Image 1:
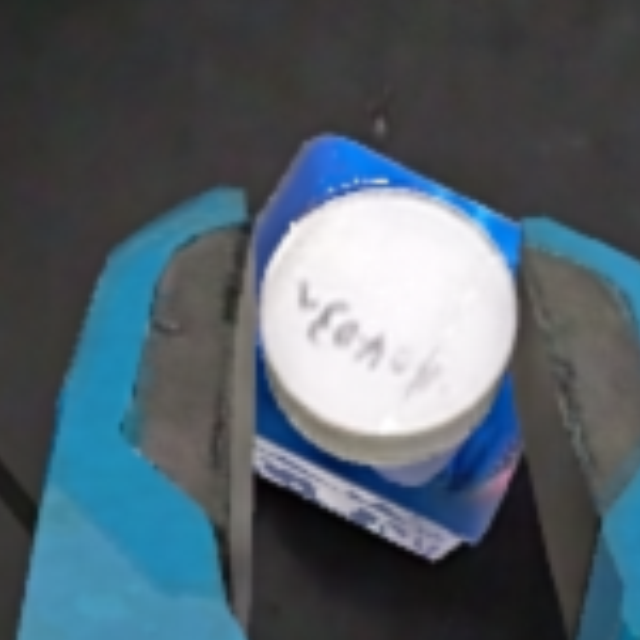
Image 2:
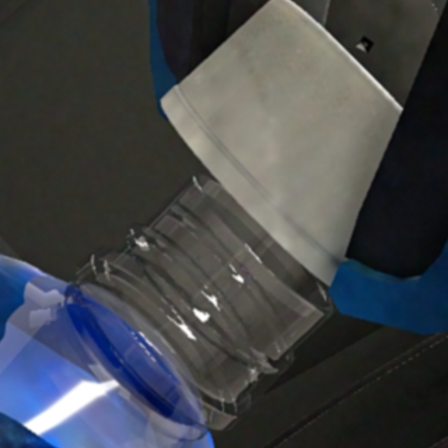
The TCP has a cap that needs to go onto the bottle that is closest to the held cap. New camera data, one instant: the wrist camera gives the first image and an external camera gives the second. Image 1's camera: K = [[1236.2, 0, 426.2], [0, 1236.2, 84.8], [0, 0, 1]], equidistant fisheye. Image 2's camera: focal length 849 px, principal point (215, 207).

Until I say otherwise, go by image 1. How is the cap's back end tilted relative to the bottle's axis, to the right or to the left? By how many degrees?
0°
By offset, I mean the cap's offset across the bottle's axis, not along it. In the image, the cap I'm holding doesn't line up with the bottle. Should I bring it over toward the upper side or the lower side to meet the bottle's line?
upper
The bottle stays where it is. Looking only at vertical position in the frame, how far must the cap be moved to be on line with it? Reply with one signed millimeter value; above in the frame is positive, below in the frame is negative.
+15.5 mm
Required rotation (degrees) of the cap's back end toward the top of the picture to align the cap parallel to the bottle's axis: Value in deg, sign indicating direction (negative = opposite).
-1
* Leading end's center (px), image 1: (386, 345)
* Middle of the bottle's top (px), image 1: (375, 264)
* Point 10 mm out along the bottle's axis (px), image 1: (375, 248)
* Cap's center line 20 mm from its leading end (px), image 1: (387, 315)
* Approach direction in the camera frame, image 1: [-0.04, 0.40, 0.91]
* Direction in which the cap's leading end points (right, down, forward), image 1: [-0.04, 0.42, 0.90]
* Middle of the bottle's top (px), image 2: (265, 238)
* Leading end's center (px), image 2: (255, 195)
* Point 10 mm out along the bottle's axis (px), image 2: (307, 198)
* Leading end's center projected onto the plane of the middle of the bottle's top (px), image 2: (228, 221)
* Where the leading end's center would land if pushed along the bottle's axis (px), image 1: (385, 352)
